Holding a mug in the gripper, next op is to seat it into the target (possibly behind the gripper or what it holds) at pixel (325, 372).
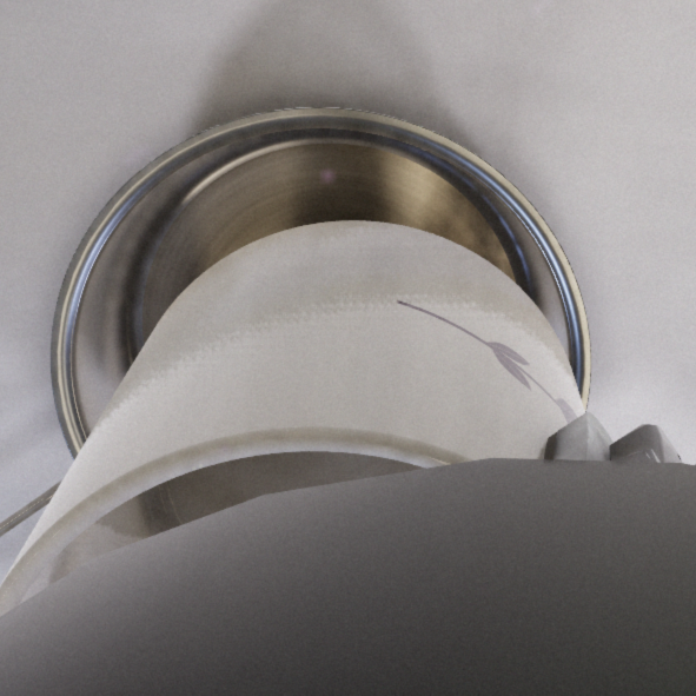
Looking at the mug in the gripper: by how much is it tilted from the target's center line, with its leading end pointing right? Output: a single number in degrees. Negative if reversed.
0
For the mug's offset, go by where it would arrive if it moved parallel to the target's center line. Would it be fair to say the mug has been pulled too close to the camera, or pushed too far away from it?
pushed
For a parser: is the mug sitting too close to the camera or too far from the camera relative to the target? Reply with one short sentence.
It is too far from the camera.
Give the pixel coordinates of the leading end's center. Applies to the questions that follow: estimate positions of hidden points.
[356, 439]
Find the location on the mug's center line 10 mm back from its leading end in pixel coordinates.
[354, 461]
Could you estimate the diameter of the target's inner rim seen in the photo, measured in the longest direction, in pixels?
510
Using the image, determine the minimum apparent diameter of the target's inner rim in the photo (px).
473
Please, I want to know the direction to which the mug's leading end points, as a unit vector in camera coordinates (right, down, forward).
[-0.07, -0.25, 0.97]
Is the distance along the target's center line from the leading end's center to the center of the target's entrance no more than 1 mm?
no
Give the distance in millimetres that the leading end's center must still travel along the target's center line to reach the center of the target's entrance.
7.0 mm
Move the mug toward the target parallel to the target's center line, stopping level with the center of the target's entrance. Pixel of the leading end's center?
[358, 424]
